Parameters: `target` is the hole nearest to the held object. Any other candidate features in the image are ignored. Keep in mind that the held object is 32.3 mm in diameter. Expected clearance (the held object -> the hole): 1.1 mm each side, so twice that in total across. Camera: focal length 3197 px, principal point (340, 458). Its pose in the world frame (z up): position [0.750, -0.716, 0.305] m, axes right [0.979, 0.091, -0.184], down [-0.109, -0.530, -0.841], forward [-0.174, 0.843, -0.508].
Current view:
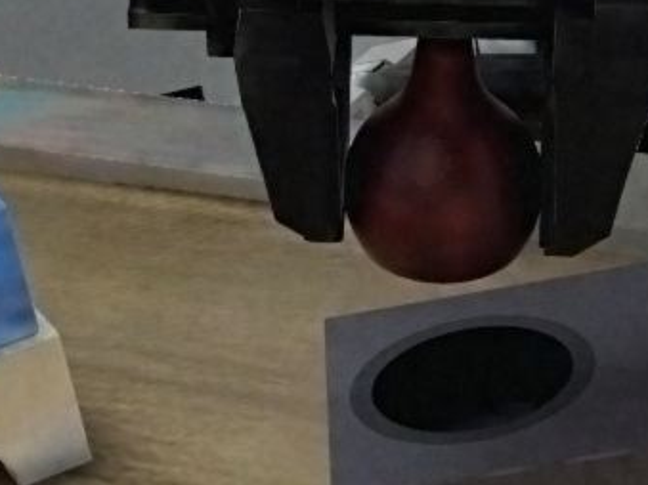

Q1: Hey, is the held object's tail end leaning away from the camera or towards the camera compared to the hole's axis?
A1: Towards
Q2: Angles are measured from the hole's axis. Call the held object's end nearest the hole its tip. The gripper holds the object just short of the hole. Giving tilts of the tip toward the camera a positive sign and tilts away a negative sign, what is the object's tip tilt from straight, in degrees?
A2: -11°
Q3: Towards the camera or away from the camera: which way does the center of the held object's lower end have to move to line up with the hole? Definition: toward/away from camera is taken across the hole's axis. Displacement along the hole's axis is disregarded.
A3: Away
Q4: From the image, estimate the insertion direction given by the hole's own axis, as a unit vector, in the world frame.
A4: [0.00, 0.00, -1.00]
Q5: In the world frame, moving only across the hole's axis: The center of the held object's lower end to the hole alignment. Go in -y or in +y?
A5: +y
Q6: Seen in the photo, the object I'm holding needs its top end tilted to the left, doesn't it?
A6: Yes
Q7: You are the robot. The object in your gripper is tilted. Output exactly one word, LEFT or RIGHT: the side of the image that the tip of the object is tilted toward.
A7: LEFT
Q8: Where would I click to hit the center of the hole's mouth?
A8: (472, 377)
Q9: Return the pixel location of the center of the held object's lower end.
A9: (442, 231)
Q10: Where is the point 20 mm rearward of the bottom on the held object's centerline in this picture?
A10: (443, 131)
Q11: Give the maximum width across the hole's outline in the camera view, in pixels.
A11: 204
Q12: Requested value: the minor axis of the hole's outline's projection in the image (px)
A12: 101
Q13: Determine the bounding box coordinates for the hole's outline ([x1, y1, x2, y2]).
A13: [371, 325, 573, 432]
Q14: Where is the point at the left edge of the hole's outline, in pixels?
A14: (371, 396)
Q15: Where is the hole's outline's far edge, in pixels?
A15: (462, 329)
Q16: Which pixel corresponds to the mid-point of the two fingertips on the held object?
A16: (442, 217)
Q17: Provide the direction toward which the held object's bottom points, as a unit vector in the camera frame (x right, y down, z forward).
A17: [0.01, 0.75, 0.66]
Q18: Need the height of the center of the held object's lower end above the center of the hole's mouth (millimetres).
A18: 29.9
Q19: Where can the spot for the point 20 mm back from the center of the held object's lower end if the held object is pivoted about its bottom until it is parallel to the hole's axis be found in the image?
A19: (421, 121)
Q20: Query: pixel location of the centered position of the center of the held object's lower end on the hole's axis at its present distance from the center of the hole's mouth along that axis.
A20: (442, 222)
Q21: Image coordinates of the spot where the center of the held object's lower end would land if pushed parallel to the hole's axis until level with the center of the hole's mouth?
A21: (472, 386)
